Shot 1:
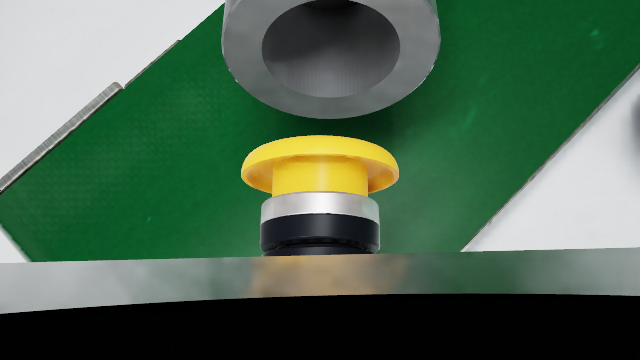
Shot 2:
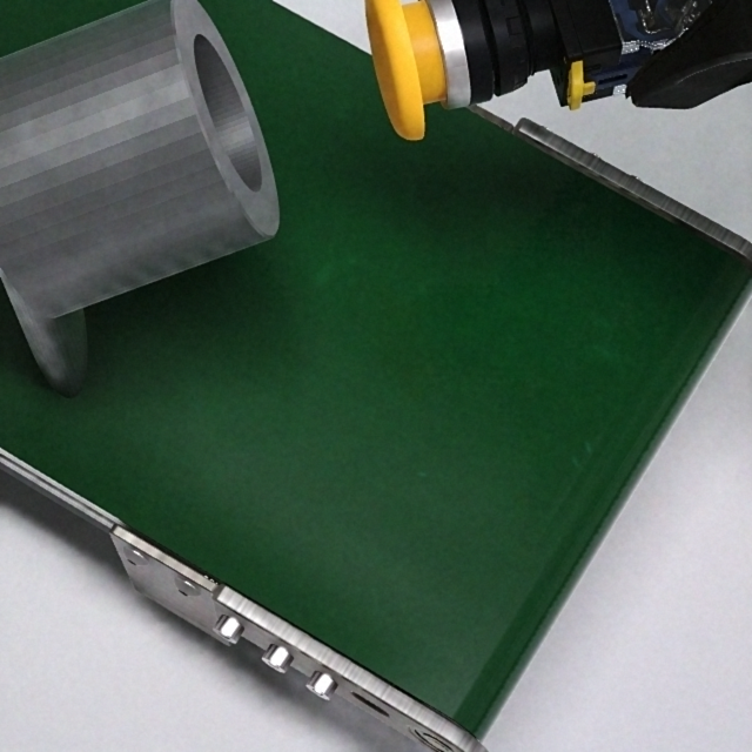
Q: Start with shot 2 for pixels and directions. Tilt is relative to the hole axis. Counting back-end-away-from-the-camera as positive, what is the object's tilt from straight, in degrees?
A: 14 degrees
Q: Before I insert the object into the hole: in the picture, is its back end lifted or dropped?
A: Dropped
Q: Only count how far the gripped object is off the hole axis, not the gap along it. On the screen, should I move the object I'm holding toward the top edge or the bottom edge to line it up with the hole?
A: top
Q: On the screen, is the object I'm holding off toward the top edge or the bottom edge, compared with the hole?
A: bottom
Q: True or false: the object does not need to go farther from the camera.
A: False
